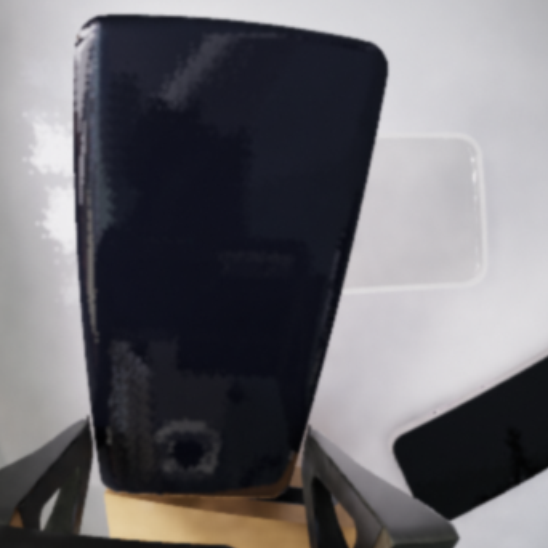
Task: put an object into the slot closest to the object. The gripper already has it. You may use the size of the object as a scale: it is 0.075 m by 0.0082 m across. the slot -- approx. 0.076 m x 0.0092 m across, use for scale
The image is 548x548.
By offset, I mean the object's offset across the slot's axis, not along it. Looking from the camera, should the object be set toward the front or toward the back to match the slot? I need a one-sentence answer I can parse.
It should be set toward the back.
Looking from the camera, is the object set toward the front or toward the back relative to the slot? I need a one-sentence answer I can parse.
It is set toward the front.
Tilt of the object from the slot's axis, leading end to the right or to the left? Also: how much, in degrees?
1 degree left
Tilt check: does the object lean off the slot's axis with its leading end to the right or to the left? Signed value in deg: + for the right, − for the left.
-1
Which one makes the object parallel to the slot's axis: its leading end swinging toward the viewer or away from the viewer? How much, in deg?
6 degrees toward
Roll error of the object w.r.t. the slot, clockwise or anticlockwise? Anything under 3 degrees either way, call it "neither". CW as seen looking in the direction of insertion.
Anticlockwise
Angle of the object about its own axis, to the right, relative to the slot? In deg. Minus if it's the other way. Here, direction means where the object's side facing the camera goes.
10
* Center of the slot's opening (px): (235, 488)
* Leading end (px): (194, 492)
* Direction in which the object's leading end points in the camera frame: [-0.10, 0.80, 0.59]
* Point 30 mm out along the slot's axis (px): (242, 433)
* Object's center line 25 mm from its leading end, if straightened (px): (197, 446)
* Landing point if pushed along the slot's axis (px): (194, 495)
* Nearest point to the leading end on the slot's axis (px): (235, 484)
